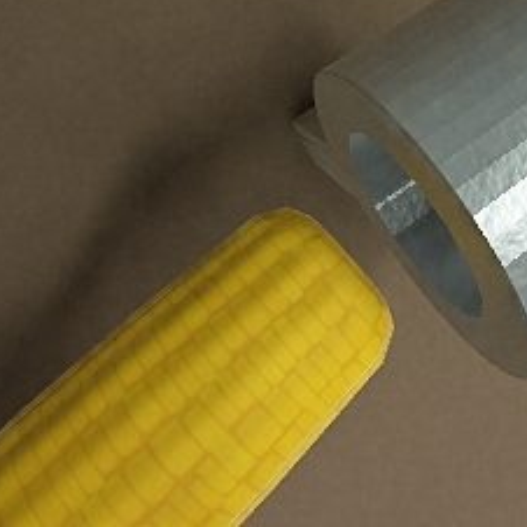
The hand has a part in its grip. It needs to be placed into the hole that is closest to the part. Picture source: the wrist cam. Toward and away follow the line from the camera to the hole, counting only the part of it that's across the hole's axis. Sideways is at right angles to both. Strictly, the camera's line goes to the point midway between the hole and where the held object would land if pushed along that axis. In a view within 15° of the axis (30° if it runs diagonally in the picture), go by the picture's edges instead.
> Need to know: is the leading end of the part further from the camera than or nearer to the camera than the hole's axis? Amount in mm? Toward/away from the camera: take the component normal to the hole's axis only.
Unclear from this view: somewhere between 3.0 mm nearer and 8.0 mm further. A closer look or another angle would help.
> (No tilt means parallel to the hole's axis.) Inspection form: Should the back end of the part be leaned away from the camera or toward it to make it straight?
The back end should be leaned 3.7° toward the camera.
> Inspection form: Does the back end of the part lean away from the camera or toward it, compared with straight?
The back end leans 3.7° away from the camera.
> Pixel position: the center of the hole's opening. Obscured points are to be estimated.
(411, 223)
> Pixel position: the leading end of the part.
(348, 257)
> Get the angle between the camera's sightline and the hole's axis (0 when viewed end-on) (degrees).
77.1 deg
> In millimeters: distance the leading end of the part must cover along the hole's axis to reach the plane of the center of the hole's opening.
16.4 mm
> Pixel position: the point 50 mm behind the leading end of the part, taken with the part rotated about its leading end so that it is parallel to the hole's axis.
(162, 390)
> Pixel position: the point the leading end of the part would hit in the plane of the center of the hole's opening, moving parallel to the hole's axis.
(402, 218)
